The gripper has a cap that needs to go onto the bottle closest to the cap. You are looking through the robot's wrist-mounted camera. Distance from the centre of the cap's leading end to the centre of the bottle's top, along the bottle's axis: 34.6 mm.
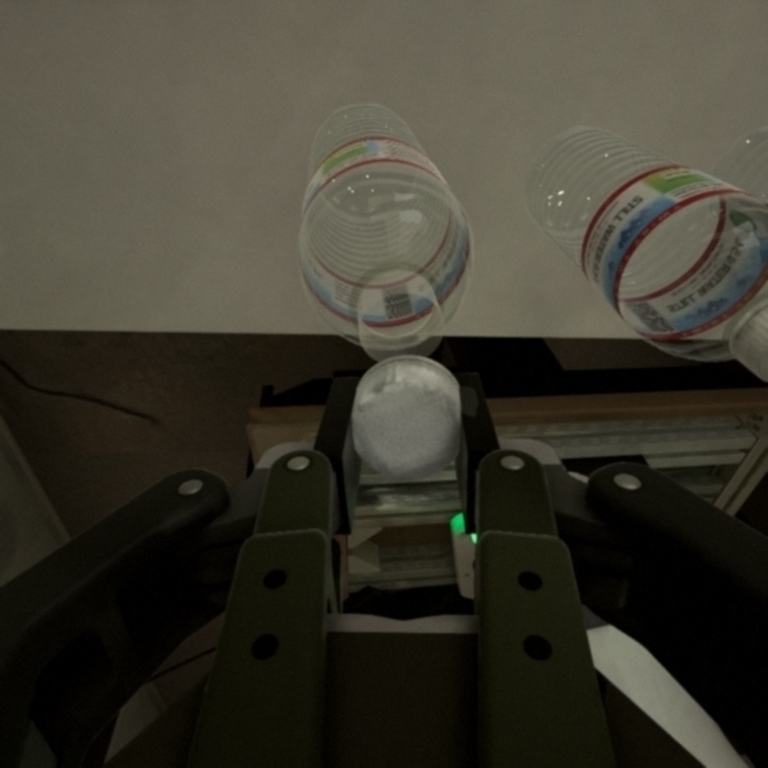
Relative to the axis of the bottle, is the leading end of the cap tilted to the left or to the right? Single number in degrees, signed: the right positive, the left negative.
7
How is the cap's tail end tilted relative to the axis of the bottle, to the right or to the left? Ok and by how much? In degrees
7° left
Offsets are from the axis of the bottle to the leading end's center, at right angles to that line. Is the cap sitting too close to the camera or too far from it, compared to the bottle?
Too far
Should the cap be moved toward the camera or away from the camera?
toward the camera
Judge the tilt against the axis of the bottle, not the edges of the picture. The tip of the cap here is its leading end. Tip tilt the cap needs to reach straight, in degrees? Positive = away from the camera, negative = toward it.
-14°
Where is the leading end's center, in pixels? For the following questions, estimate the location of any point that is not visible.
[408, 404]
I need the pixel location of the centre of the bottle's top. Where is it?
[396, 308]
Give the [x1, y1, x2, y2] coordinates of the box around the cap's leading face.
[355, 355, 462, 449]
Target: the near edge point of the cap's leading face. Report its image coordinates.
[399, 355]
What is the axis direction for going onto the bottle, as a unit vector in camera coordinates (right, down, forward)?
[-0.09, -0.62, 0.78]
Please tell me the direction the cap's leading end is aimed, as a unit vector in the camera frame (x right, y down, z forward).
[0.07, -0.44, 0.89]
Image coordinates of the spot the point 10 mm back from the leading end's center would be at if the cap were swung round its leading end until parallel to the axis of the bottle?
[413, 431]
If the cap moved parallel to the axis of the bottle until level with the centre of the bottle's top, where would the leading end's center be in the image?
[394, 334]
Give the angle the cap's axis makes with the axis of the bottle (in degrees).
15
